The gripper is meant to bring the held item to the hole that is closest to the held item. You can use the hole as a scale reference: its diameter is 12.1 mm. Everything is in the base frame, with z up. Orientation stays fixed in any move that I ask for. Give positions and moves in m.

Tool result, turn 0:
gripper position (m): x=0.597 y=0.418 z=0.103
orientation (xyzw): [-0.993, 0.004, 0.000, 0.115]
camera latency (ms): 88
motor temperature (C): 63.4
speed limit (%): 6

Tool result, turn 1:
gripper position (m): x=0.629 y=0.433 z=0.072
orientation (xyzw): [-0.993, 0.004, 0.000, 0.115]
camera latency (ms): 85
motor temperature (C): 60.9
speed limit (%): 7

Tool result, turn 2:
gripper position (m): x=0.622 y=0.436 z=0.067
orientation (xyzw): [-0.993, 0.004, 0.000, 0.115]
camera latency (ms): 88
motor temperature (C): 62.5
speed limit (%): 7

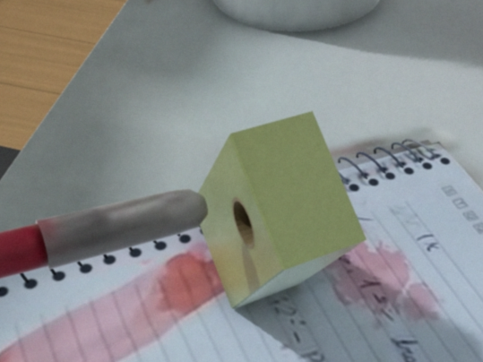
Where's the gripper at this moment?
x=0.622 y=0.436 z=0.067
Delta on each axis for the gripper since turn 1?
x=-0.007 y=0.003 z=-0.005
